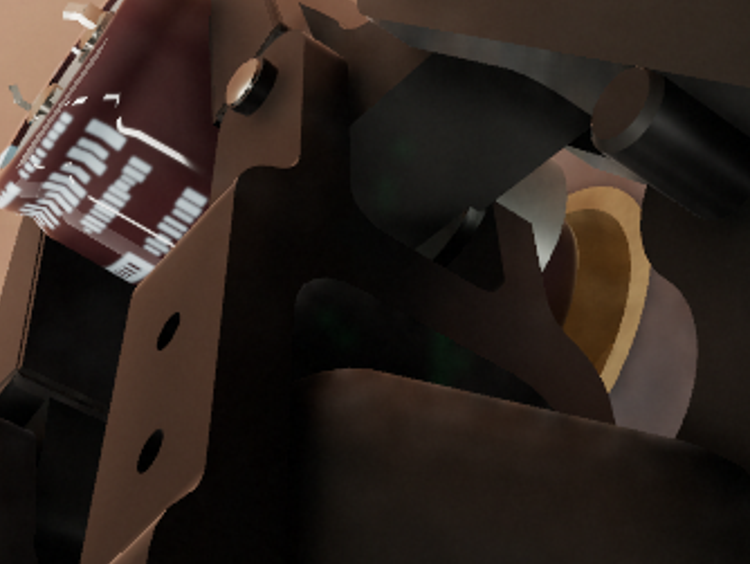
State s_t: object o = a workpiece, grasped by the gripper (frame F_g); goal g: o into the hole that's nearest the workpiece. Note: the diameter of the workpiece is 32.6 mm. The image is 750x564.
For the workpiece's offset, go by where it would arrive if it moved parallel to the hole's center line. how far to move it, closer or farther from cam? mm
closer, 3.3 mm
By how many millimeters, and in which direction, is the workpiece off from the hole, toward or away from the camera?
3.3 mm away from the camera
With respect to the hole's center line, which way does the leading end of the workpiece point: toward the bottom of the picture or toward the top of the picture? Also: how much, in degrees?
1° up
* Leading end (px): (497, 332)
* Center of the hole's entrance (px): (522, 347)
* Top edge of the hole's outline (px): (602, 210)
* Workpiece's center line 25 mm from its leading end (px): (331, 230)
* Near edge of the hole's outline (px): (591, 391)
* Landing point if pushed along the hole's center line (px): (511, 341)
